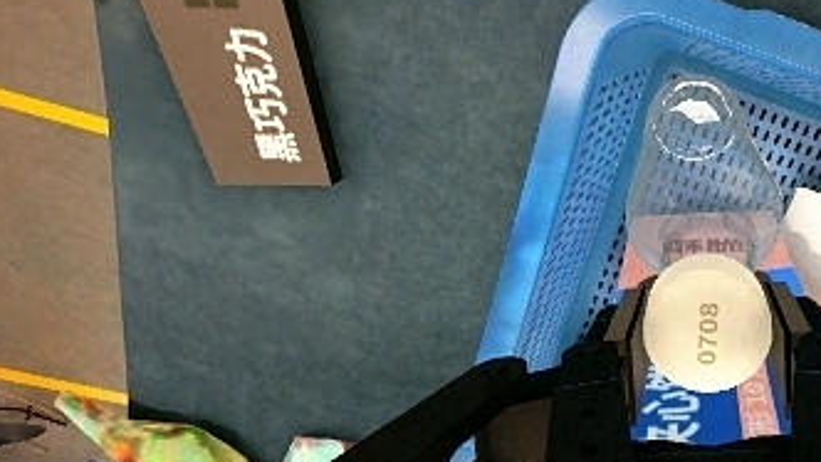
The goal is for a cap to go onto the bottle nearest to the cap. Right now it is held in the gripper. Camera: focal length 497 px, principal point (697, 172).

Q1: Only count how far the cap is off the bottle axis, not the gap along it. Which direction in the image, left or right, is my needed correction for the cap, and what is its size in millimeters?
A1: Right, 1.9 mm
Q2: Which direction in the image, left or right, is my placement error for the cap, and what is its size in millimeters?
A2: Left, 1.9 mm
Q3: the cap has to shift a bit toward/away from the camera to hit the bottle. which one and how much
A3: toward, 9.6 mm
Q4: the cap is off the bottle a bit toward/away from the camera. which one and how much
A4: away, 9.6 mm
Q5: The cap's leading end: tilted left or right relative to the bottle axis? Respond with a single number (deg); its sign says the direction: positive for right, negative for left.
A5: 0
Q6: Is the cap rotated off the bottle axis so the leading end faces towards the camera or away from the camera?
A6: away
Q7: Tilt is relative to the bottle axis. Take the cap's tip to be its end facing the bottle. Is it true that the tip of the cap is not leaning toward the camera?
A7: Yes
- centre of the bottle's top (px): (709, 268)
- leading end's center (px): (706, 308)
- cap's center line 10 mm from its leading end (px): (707, 323)
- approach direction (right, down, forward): [-0.03, -0.37, 0.93]
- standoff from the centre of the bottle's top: 7.0 mm
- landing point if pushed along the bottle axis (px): (705, 294)
